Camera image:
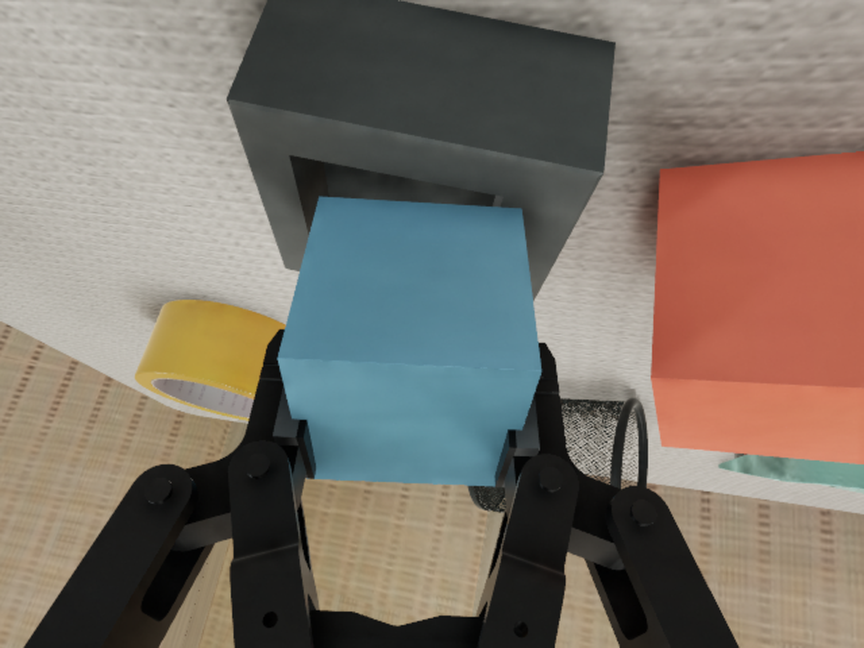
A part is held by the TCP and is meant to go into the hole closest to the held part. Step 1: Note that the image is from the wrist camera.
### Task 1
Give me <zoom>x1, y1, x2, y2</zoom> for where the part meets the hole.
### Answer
<zoom>200, 50, 720, 570</zoom>
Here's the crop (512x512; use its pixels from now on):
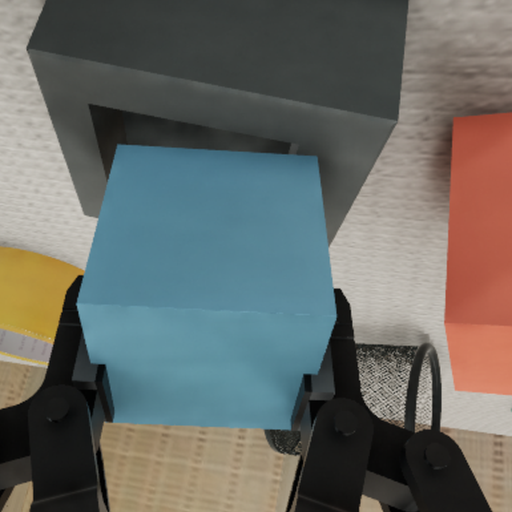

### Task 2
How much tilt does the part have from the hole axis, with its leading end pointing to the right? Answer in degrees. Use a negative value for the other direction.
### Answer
-6

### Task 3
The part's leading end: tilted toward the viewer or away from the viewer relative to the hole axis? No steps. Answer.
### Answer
away

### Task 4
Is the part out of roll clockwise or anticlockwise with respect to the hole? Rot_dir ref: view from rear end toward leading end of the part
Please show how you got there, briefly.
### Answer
Across its leading end, its midline runs from (125, 216) to (302, 226)
Matched to the hole, that would run from (124, 213) to (301, 229)
So it's rolled about 3° anticlockwise
So: anticlockwise

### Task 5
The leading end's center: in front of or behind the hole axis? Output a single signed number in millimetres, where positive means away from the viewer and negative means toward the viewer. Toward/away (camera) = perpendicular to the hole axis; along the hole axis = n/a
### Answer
-1.5

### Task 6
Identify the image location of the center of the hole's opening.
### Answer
(192, 180)

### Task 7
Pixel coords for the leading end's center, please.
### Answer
(213, 221)

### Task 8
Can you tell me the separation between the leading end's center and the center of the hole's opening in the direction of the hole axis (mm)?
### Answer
12.2 mm

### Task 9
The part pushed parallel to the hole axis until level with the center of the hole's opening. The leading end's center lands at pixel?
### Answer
(222, 185)
